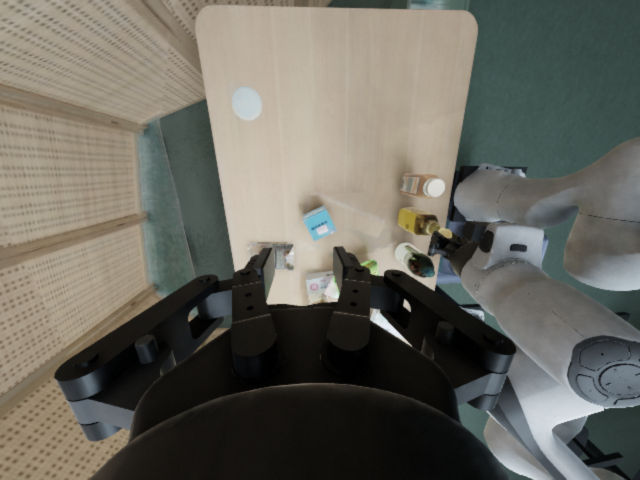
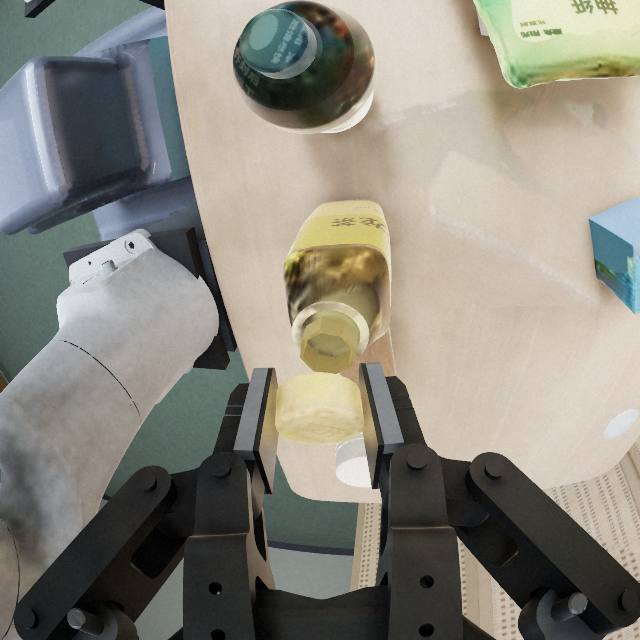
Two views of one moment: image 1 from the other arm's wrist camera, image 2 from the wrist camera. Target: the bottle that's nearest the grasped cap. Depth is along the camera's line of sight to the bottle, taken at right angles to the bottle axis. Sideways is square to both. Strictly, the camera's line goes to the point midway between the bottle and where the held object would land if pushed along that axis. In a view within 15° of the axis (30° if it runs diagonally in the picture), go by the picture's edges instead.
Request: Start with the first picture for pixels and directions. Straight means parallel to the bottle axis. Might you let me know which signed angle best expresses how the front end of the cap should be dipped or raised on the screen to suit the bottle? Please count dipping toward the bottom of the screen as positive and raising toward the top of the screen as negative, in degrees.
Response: -8°
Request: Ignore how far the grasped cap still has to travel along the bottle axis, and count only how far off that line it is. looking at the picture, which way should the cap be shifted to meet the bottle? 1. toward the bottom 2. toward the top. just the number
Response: 2
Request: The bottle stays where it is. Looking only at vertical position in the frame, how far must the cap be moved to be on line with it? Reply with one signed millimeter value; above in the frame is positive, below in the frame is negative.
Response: +3 mm
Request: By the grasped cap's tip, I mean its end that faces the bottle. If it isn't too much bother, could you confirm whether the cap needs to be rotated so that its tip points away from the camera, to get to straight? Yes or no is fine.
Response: No
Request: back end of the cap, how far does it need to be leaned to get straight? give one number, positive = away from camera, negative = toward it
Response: +12°
